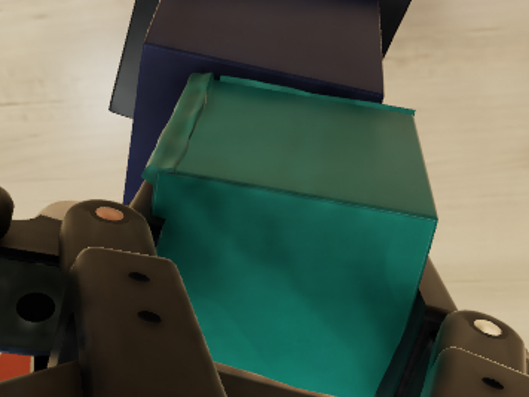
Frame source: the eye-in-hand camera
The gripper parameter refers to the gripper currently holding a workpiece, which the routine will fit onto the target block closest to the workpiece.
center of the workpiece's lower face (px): (284, 188)
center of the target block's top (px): (241, 166)
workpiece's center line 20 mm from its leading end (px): (278, 234)
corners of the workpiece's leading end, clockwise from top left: (191, 68), (416, 107), (366, 295), (167, 259)
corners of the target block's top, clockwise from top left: (141, 41), (387, 95), (325, 270), (117, 227)
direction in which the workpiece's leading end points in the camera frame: [0.09, -0.45, 0.89]
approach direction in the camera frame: [0.10, -0.62, 0.78]
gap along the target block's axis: 5 mm
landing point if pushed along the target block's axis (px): (285, 173)
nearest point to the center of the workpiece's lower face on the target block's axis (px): (239, 181)

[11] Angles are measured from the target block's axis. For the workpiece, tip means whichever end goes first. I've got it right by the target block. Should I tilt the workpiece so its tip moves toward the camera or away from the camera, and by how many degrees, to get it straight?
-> Tip toward the camera, 12°

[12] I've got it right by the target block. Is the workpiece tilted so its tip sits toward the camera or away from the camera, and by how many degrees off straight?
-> Tip away from the camera, 12°

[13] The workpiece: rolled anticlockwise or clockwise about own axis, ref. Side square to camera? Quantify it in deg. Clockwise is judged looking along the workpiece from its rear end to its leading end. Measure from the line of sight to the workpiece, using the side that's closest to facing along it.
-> 4° clockwise

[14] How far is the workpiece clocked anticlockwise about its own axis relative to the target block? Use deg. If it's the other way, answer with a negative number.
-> 3

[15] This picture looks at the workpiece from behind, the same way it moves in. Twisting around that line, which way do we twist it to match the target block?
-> Clockwise.

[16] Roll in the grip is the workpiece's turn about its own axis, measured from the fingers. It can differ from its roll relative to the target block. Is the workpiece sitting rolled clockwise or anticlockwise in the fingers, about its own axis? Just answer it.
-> anticlockwise
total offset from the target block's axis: 10 mm
